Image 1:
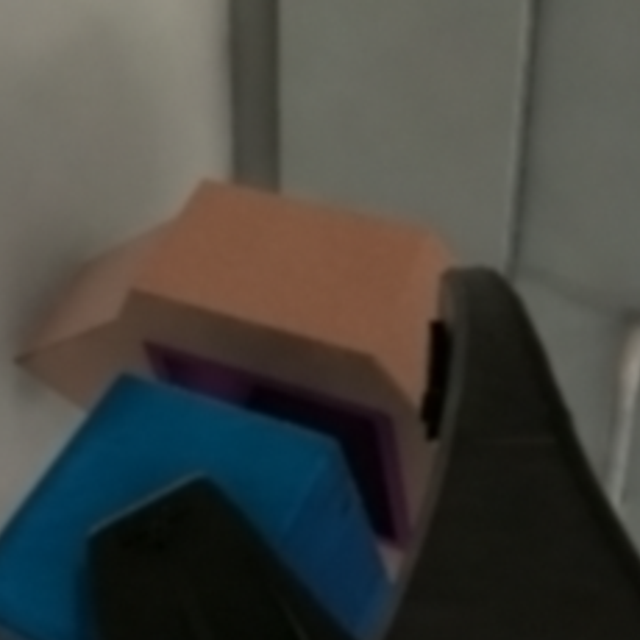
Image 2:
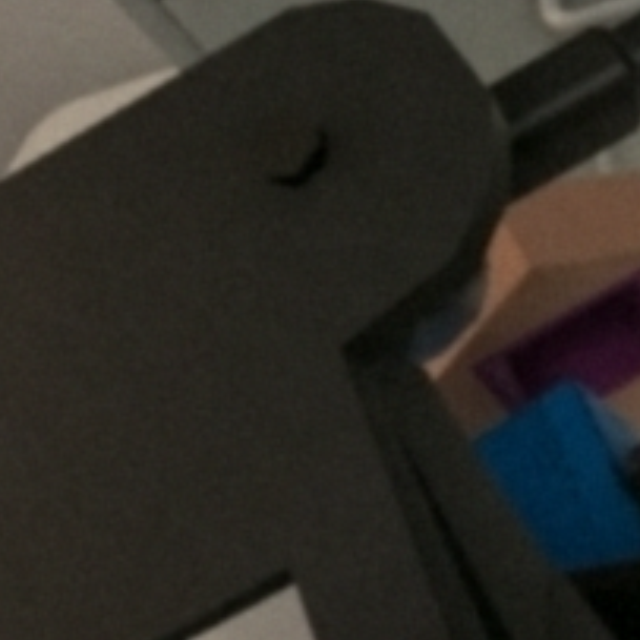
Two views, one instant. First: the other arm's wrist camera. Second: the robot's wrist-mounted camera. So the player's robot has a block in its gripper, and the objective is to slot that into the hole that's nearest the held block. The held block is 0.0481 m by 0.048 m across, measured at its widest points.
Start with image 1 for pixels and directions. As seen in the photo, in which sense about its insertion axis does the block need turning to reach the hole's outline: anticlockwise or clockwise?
clockwise
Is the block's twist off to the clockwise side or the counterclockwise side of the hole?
counterclockwise
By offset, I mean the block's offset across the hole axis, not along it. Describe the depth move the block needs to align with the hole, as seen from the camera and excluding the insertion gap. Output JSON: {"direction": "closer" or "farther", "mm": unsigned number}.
{"direction": "farther", "mm": 26}
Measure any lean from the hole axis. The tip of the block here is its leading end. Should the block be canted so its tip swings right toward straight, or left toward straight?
Left
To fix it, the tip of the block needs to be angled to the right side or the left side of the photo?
It needs to be angled to the left side.
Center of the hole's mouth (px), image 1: (281, 450)
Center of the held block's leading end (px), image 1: (260, 479)
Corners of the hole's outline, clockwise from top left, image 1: (160, 354), (375, 419), (397, 542), (206, 476)
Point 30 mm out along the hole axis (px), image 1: (220, 578)
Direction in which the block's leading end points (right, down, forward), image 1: [0.49, -0.61, 0.62]
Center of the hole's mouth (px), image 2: (584, 361)
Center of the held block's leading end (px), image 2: (529, 445)
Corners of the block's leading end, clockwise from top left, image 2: (413, 475), (571, 375), (627, 419), (497, 500)
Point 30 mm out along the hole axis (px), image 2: (631, 443)
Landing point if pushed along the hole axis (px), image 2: (504, 390)
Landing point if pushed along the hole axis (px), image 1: (301, 396)
